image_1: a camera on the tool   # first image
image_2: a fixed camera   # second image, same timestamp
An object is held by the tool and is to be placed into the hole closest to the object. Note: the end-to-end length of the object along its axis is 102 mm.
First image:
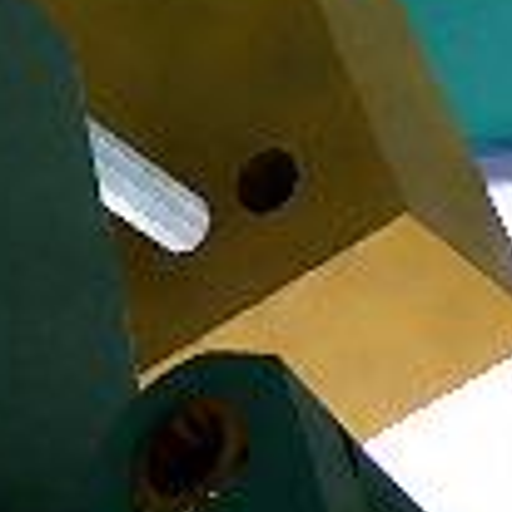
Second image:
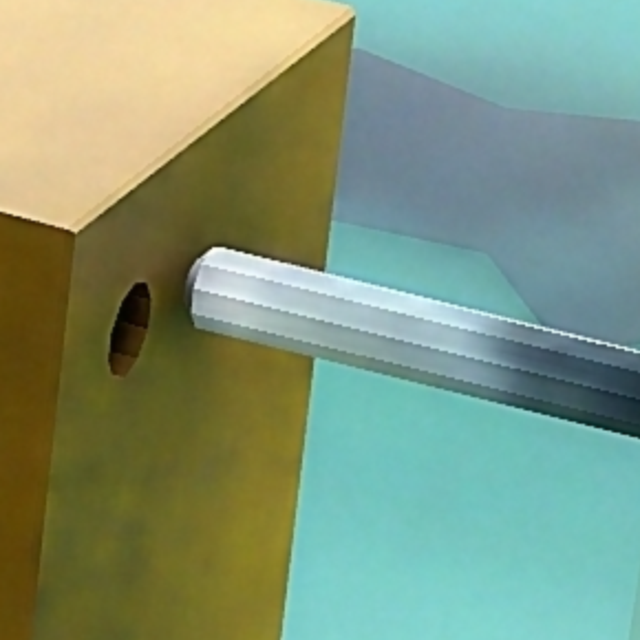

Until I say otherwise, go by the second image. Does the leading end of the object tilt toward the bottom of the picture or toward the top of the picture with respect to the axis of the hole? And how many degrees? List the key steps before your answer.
Leading end at (194, 284)
20 mm back along its center line: (480, 355)
If it were straight, that would be at (480, 360)
The difference has a component of 4.8 px toward the top of the picture
At about 15.66 px/mm, that's 4.8 / 15.66 = 0.3 mm
Its tail end leans asin(0.3 / 20) = 1° that way, so its leading end points toward the bottom of the picture
Answer: 1° down
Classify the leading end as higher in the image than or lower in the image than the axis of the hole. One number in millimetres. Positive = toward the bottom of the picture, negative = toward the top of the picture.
-3.9
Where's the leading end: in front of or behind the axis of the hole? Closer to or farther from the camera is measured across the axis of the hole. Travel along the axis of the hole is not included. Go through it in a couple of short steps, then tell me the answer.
The second image: leading end at (194, 284), hole at (129, 330)
The first image: leading end at (190, 227), hole at (266, 181)
Let g be the gap along the axis, d the offset away from the second image's camera, and s the offset downward in the second image
s ≈ -3.9 mm
In the second image it looks 3.2 mm out along the axis: 0.94 g + 0.33 d = 3.2
In the first image it looks 7.7 mm across the axis (down is positive): 0.62 d - 0.78 s = 7.7
Solving: g = 0.8 mm, d = 7.5 mm
Answer: Behind
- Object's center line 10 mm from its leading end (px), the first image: (131, 186)
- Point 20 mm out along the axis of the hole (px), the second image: (418, 407)
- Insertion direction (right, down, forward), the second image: [-0.93, -0.24, 0.27]
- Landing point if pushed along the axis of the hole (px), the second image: (182, 281)
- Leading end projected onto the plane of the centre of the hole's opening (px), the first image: (194, 231)
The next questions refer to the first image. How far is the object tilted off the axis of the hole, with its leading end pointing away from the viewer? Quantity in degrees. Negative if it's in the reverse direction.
1
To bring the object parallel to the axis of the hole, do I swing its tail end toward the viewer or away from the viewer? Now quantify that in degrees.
1° away
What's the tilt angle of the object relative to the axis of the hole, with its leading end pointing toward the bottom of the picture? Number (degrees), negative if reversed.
0
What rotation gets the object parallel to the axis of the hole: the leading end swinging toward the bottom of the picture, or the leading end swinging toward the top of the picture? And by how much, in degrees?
0°
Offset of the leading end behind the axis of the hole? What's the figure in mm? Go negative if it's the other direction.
3.6
